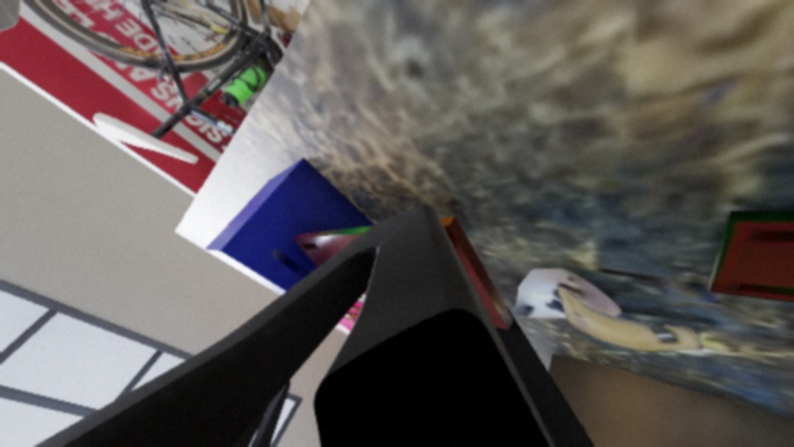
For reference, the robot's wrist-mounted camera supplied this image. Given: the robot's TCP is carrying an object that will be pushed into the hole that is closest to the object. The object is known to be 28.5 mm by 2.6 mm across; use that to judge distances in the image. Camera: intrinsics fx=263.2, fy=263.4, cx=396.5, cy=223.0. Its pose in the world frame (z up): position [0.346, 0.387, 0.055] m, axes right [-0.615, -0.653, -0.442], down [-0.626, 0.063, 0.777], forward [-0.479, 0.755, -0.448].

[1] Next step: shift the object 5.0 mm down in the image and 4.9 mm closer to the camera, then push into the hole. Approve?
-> No. Twist the object 13 degrees counterclockwise, as seen from its rear end. Then make that move, and push it straight in.

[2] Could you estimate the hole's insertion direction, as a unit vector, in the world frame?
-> [0.00, 1.00, 0.00]

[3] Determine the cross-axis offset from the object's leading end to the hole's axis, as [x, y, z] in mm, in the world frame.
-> [2.4, 0.0, 6.6]

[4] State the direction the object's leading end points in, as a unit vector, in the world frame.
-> [-0.02, 1.00, -0.01]
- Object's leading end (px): (317,261)
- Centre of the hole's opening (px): (302,272)
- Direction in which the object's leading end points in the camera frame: [-0.63, 0.07, 0.77]
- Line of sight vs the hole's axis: 22 degrees
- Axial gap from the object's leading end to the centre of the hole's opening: 1.0 mm
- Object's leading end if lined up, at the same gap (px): (303,272)
